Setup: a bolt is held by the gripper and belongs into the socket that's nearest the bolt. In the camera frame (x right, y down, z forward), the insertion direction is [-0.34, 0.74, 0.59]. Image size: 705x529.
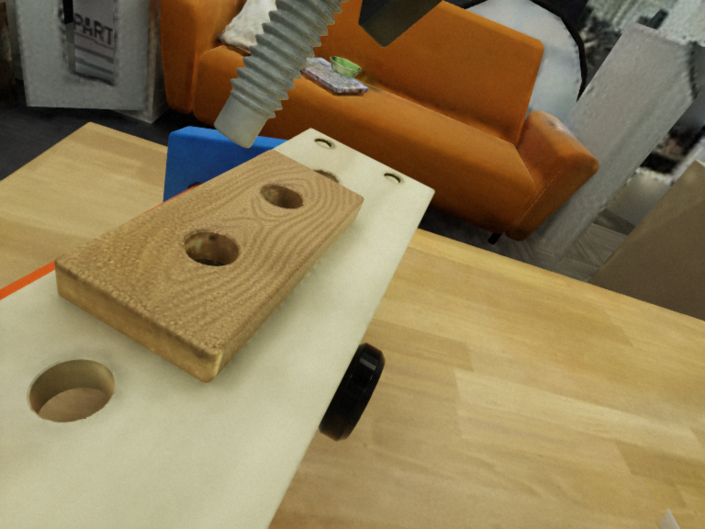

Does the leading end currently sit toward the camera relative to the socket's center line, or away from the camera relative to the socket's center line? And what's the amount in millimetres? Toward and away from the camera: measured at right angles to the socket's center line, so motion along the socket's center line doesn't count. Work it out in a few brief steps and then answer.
Leading end at [231, 137], socket at [212, 247]
Gap along the axis ≈ 29.6 mm
Pushed straight in, it lands at [211, 245]
Its miss has a component of 1.0 px away from the camera
Scale that way ≈ 2.53 px/mm
Offset = 1.0 / 2.53 = 0.4 mm
=> 0.4 mm away
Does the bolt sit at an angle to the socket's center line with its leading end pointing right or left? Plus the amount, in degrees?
19° left
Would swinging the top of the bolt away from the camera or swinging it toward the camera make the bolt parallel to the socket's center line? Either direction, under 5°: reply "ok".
Toward
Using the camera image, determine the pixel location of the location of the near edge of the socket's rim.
[209, 264]
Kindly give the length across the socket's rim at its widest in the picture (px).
56
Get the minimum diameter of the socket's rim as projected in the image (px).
33
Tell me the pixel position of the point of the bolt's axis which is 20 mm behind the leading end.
[282, 51]
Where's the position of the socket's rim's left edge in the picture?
[184, 242]
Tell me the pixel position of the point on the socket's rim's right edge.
[239, 251]
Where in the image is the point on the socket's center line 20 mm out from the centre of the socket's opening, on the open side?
[225, 178]
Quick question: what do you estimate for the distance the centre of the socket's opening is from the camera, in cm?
11.1 cm
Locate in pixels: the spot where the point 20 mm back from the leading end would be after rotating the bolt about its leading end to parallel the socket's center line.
[249, 36]
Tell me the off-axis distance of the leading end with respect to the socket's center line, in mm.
0.5
